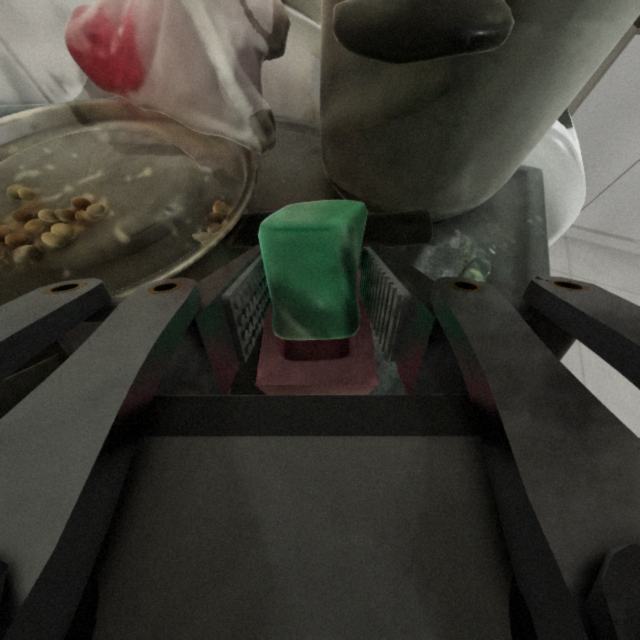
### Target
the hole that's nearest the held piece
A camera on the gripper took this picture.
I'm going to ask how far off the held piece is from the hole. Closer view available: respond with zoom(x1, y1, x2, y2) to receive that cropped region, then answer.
zoom(190, 200, 460, 470)
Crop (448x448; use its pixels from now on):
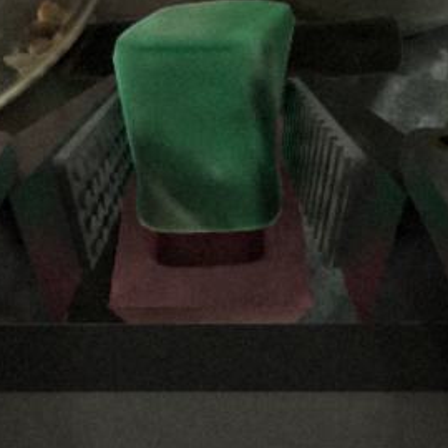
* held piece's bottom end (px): (211, 178)
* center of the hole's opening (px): (211, 196)
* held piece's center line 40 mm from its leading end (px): (210, 35)
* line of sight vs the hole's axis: 29°
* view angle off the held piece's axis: 55°
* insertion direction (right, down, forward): [0.00, 0.48, 0.88]
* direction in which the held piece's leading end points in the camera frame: [0.00, 0.79, 0.62]
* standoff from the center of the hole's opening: 18.6 mm
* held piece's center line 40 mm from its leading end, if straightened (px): (209, 72)
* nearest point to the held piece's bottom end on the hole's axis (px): (210, 167)
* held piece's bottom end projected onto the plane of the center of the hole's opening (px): (212, 207)
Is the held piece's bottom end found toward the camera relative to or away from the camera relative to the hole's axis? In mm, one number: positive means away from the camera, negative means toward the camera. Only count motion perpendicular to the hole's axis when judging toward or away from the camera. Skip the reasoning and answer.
-4.2
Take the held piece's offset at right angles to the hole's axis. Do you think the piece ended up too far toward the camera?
Yes
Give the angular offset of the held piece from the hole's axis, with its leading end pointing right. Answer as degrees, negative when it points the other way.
-1
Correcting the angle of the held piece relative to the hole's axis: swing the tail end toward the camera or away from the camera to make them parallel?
toward
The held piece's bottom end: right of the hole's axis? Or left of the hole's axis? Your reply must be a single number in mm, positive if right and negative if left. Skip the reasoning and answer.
0.4
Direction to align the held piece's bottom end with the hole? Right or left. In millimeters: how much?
left, 0.4 mm
